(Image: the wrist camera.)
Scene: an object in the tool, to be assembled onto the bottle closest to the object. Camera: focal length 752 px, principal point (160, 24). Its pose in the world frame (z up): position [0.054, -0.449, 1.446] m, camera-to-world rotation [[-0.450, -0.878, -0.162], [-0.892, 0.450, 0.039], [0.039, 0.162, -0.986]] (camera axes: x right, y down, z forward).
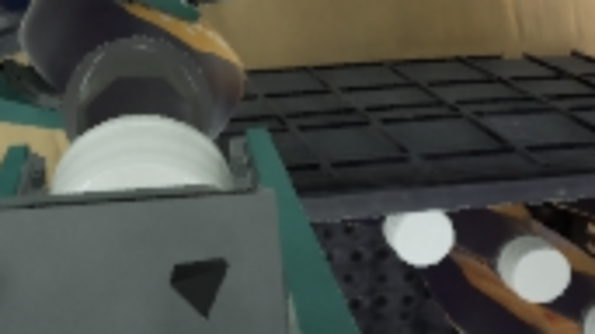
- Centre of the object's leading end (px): (142, 194)
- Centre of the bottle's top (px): (140, 132)
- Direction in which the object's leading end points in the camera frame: [-0.03, -0.36, 0.93]
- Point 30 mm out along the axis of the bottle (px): (141, 179)
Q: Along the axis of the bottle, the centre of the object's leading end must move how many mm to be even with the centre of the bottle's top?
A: Unclear from this far: probably 14 to 33 mm. A closer look would help.
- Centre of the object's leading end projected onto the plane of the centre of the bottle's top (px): (140, 155)
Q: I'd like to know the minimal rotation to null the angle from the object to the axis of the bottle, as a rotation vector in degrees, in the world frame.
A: [5, 10, 0]
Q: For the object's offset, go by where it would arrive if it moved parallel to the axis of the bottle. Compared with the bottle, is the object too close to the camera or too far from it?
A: Too far
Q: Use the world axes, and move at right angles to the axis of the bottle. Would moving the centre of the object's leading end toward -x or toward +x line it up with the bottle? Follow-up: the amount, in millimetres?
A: 4.9 mm +x
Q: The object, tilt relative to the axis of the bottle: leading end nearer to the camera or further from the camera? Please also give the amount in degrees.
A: 12° nearer
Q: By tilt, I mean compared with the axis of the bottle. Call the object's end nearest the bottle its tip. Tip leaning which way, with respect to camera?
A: Toward the camera.
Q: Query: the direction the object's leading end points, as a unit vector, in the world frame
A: [0.18, -0.09, -0.98]
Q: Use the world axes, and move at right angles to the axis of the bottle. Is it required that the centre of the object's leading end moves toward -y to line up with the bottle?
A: Yes
